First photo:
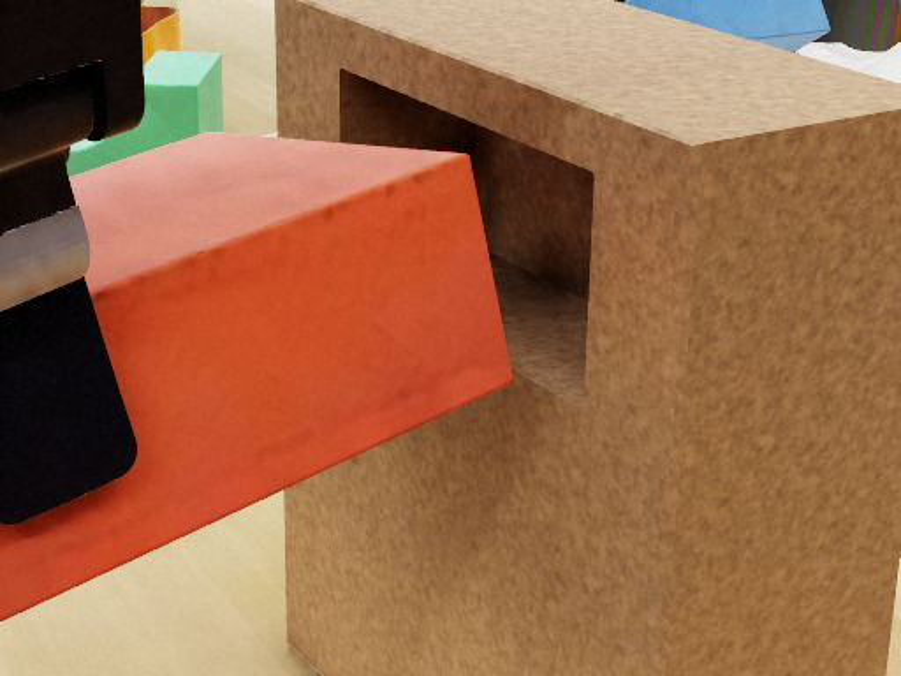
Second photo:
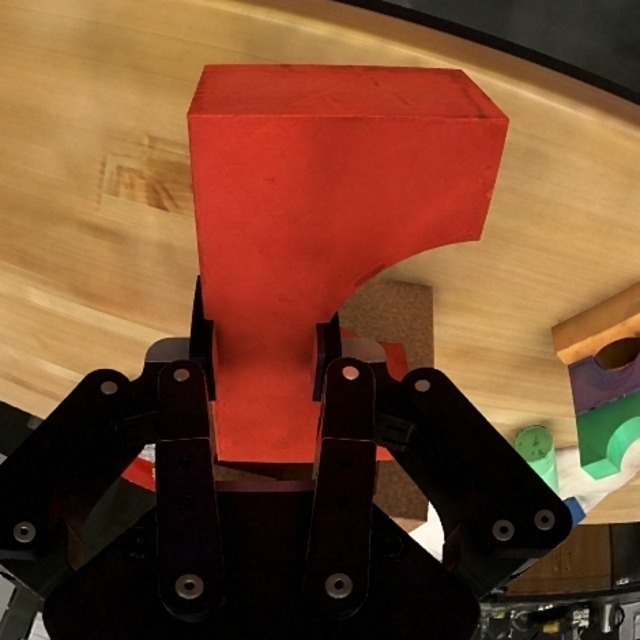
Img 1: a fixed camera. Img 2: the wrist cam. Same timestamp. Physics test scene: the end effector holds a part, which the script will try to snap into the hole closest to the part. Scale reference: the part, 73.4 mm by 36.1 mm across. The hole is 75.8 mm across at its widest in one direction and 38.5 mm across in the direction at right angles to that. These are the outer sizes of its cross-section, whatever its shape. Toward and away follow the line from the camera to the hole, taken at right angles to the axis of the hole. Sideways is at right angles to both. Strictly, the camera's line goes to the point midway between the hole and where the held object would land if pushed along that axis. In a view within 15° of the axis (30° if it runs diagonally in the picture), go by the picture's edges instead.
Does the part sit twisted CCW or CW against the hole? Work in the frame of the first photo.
It sits twisted 9.9° CCW.

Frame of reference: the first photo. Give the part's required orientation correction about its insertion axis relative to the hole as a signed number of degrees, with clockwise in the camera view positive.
9.9°

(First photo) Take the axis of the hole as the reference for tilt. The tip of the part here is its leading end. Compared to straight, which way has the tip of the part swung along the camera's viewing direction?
Away from the camera

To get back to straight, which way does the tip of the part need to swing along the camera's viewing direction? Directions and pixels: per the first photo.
Toward the camera

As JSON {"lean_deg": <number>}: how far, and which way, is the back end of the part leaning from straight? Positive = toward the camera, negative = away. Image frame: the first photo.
{"lean_deg": 3.5}

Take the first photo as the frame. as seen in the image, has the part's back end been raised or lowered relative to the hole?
it's been lowered.
